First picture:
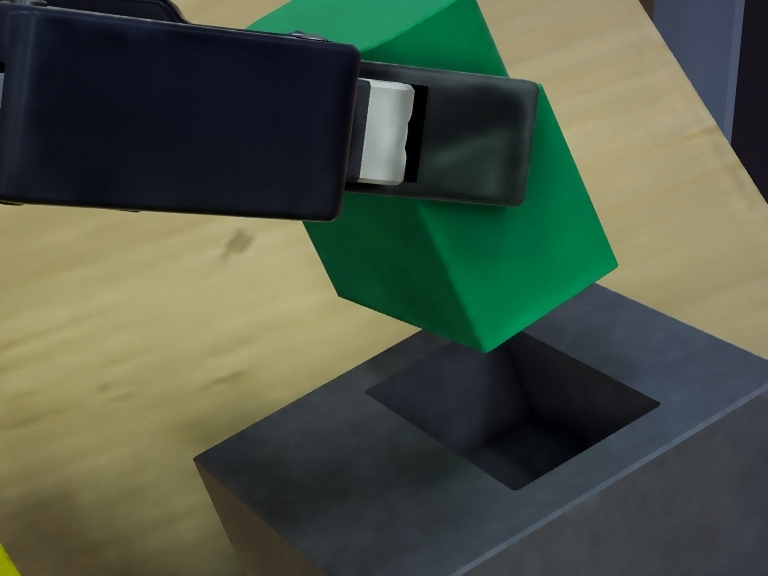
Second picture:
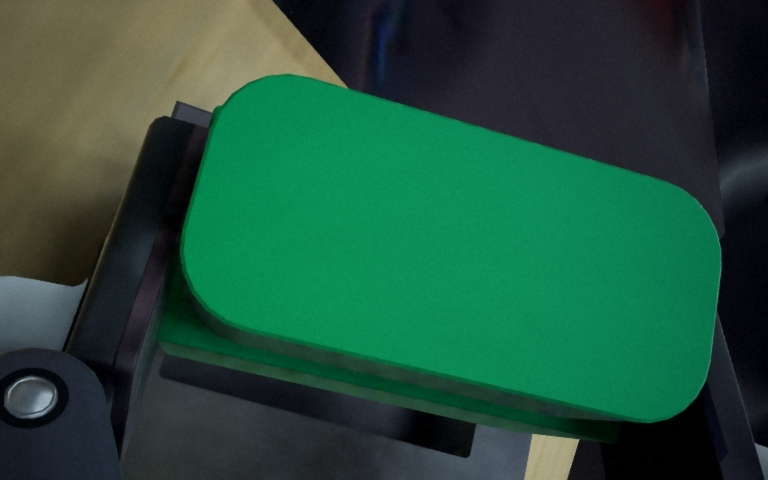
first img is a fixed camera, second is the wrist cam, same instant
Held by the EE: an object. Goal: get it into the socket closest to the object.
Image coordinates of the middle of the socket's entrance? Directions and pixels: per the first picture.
(504, 397)

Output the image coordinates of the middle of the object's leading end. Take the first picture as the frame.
(470, 281)

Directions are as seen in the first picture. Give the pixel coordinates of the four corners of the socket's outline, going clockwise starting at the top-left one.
(363, 391), (495, 317), (662, 404), (515, 492)

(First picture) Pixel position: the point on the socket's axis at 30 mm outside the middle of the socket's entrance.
(455, 265)

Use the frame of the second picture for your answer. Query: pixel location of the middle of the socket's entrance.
(341, 338)

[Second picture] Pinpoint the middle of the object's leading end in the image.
(364, 306)

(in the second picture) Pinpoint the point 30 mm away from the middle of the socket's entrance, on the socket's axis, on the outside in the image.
(384, 321)

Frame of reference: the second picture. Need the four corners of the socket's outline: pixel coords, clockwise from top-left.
(209, 214), (500, 305), (469, 459), (157, 376)

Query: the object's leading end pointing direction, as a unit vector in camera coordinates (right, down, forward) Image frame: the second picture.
[-0.22, 0.18, 0.96]

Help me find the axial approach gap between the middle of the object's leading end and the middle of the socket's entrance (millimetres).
24 mm

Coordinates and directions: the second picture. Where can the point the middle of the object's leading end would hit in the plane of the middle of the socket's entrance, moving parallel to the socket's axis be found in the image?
(332, 322)

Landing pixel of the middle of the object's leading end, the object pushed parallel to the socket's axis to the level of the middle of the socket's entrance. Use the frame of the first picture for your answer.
(509, 387)

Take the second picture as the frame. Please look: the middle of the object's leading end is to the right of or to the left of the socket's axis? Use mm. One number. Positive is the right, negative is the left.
-2

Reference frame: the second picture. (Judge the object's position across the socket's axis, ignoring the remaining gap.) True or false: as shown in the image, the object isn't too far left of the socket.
False

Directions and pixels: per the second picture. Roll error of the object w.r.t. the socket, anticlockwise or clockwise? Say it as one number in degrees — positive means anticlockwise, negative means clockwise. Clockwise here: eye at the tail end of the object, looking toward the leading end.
2.4

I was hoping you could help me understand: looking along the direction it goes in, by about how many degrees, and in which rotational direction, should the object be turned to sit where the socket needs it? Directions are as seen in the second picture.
2.4° clockwise

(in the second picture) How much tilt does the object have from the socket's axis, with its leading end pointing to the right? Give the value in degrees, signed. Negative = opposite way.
4.2

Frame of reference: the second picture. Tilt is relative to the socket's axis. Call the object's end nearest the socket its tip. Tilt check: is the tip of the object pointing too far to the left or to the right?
right

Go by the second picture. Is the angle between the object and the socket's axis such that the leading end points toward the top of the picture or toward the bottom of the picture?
up

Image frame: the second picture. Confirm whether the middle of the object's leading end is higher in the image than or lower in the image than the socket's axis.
higher

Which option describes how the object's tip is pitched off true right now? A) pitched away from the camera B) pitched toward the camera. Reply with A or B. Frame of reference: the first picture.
B

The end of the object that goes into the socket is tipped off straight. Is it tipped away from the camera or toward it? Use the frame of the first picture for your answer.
toward
